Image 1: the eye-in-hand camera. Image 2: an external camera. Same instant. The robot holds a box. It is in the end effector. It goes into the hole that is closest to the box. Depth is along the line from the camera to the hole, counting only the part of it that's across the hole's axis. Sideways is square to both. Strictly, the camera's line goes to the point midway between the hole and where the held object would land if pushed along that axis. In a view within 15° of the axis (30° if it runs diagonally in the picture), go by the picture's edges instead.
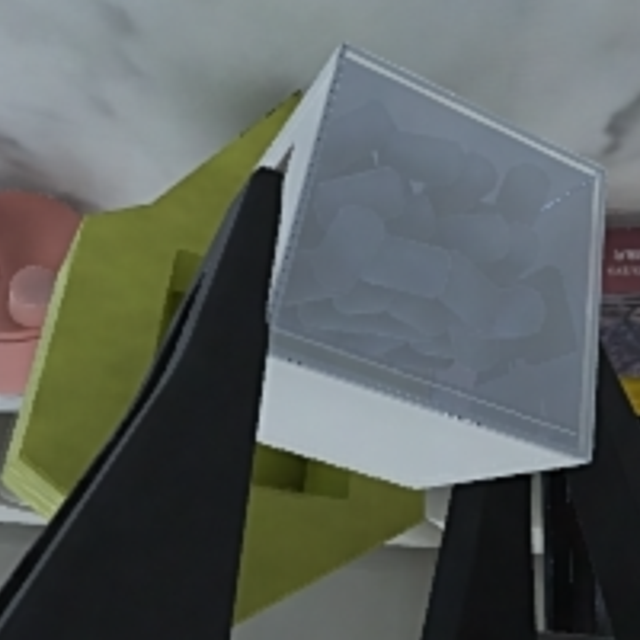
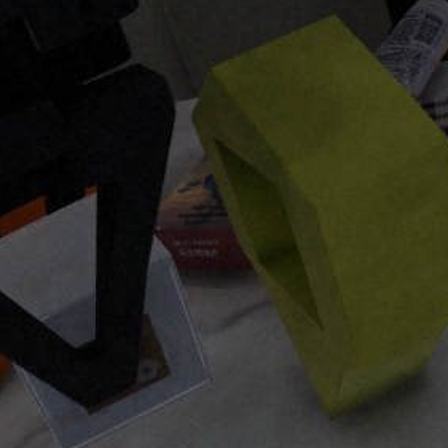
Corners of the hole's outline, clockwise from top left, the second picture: (212, 136), (277, 185), (324, 331), (259, 262)
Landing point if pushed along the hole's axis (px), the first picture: (260, 373)
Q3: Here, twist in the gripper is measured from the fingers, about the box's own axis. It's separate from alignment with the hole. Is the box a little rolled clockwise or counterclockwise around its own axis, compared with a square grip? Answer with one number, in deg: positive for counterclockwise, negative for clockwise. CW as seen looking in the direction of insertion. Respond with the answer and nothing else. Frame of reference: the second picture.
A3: -4.2
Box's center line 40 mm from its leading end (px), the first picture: (450, 253)
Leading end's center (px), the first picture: (328, 332)
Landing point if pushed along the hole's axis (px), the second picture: (267, 229)
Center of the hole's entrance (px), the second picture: (267, 229)
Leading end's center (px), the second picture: (163, 281)
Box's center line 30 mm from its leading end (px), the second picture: (61, 331)
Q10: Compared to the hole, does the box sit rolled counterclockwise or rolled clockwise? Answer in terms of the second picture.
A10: Clockwise
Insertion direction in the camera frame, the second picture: [0.90, -0.44, 0.02]
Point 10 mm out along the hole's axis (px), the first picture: (280, 361)
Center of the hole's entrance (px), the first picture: (261, 373)
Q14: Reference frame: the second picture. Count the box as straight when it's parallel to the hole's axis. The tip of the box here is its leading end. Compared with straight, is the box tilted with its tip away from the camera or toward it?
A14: It's tilted with its tip away from the camera.
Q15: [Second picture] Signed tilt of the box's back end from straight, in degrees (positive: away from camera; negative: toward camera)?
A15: -4.1°
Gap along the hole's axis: 31.4 mm
